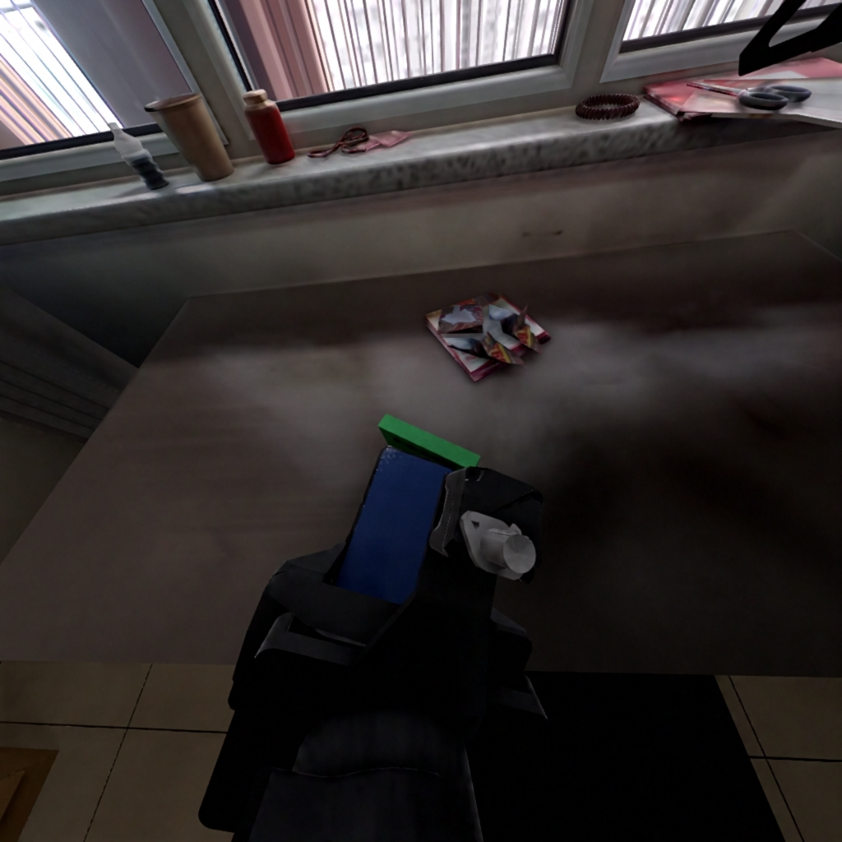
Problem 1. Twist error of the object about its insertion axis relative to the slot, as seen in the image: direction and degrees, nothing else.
clockwise 20°
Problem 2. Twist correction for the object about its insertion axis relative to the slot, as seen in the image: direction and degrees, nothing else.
counterclockwise 20°
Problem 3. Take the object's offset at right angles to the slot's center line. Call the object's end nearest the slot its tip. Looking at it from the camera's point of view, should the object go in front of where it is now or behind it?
behind
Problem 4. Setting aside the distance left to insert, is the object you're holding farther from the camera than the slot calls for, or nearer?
Nearer
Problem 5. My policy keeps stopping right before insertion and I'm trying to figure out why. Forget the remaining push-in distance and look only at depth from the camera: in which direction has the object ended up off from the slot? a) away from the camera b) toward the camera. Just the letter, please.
b
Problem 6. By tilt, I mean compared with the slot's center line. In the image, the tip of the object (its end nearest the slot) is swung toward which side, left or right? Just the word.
left
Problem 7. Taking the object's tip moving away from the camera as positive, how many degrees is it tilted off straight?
10°
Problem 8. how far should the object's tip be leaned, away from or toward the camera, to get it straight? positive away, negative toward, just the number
-10°
